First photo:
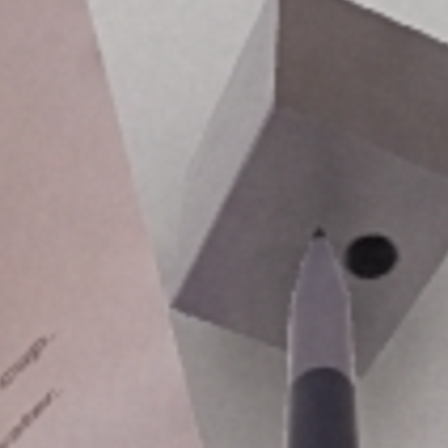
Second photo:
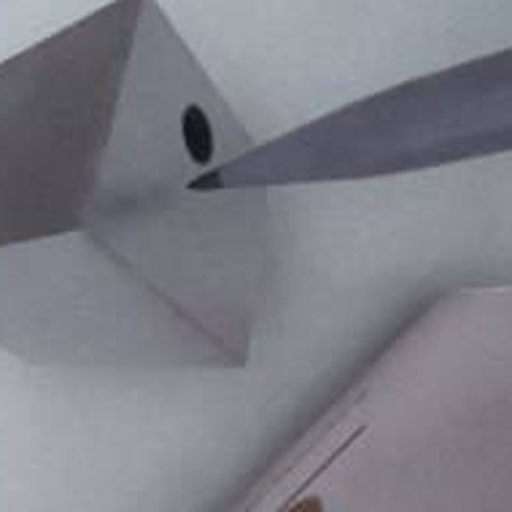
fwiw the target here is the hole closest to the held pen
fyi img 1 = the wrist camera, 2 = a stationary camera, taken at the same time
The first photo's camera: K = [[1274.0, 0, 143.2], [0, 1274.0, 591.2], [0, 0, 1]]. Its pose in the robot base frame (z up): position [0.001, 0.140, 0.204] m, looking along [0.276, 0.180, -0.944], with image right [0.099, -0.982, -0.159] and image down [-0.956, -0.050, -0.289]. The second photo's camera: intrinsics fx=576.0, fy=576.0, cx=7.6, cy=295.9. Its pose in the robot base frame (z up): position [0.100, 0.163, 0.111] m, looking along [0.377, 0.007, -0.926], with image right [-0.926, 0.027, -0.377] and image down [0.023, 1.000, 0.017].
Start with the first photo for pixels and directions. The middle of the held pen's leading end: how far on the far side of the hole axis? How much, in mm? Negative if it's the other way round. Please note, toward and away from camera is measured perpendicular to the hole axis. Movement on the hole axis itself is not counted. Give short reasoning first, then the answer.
The first photo: leading end at [319, 229], hole at [370, 257]
The second photo: leading end at [188, 186], hole at [198, 135]
Let g be the gap along the axis, d the offset away from the first photo's camera, and s the offset to the right in the first photo
s ≈ -7.5 mm
In the first photo it looks -4.6 mm out along the axis: 0.57 g + 0.82 d + 0.03 s = -4.6
In the second photo it looks -2.4 mm out along the axis: 0.9 g + 0.41 d + 0.12 s = -2.4
Solving: g = 1.1 mm, d = -6.1 mm
=> -6.1
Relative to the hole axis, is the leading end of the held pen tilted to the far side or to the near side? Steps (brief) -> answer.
Leading end at [319, 229]
30 mm back along its center line: [319, 343]
If it were straight, that would be at [319, 360]
The difference has a component of 16.2 px to the near side
At about 6.03 px/mm, that's 16.2 / 6.03 = 2.7 mm
Its rear end leans asin(2.7 / 30) = 5° that way, so its leading end points to the far side
=> far side
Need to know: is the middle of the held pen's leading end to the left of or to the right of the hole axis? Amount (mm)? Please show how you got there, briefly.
Leading end at [319, 229], hole at [370, 257]
Gap along the axis ≈ 1.2 mm
Pushed straight in, it lands at [319, 224]
Its miss has a component of 51.2 px left
Scale that way ≈ 6.8 px/mm
Offset = 51.2 / 6.8 = 7.5 mm
=> 7.5 mm left
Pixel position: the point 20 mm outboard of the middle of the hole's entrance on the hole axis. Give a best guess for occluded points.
[374, 341]
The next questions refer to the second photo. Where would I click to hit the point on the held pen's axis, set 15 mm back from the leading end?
[317, 152]
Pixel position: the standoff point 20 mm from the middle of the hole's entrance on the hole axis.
[373, 81]
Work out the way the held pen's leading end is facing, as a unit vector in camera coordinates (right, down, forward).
[-0.62, 0.08, 0.78]
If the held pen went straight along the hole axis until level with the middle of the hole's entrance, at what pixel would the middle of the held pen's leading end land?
[179, 188]
